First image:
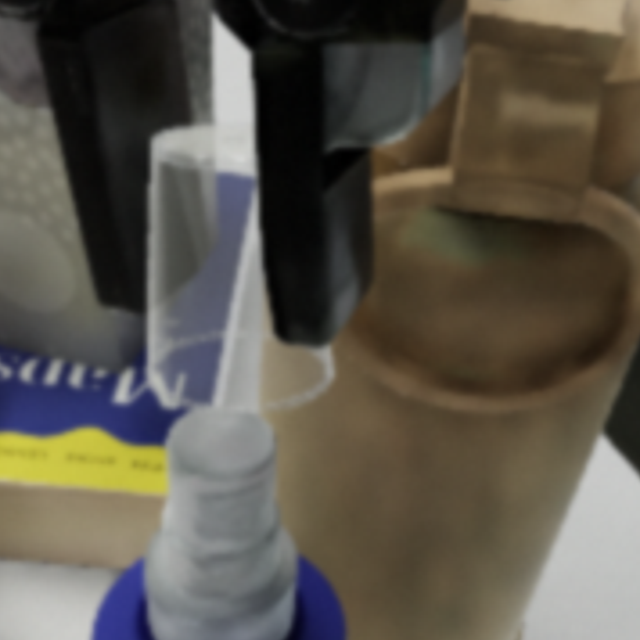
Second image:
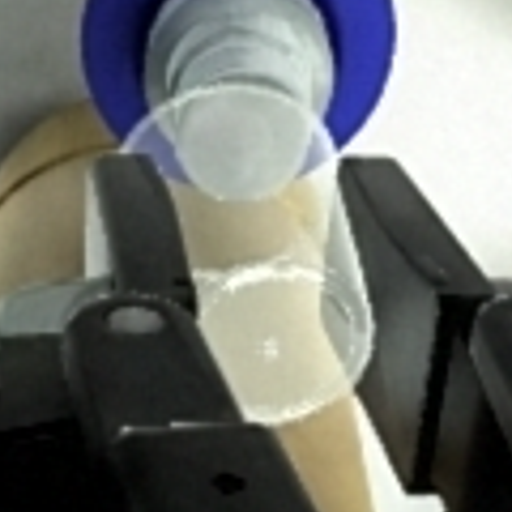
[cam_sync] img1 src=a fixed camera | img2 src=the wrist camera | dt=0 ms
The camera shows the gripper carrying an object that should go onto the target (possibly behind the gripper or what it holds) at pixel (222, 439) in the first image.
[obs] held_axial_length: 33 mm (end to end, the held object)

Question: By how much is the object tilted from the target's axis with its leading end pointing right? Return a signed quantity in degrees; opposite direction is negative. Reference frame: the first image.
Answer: 3
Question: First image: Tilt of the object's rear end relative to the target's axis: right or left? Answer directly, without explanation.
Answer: Left
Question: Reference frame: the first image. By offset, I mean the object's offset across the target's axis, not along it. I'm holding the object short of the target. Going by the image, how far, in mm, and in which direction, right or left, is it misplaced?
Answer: 3 mm, right
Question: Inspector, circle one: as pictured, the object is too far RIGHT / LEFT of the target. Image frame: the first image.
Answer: Right
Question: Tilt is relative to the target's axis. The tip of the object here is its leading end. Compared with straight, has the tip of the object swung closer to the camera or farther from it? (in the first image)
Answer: closer
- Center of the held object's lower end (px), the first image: [240, 372]
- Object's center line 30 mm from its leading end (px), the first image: [233, 164]
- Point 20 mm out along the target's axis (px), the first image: [222, 339]
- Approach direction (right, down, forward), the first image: [-0.11, 0.69, 0.71]
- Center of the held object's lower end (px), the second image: [223, 183]
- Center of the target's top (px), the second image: [241, 139]
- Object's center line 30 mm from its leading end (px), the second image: [266, 331]
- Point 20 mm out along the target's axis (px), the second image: [245, 191]
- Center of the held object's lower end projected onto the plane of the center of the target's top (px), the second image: [222, 147]
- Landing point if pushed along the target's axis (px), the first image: [239, 440]
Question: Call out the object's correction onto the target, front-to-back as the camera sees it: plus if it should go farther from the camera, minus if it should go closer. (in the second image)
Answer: -1 mm
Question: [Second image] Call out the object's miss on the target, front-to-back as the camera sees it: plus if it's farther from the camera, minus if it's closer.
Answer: +1 mm
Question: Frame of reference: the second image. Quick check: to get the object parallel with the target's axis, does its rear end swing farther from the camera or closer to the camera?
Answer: Closer
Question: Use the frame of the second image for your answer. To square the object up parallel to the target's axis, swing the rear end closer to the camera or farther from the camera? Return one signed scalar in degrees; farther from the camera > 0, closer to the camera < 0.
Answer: -13
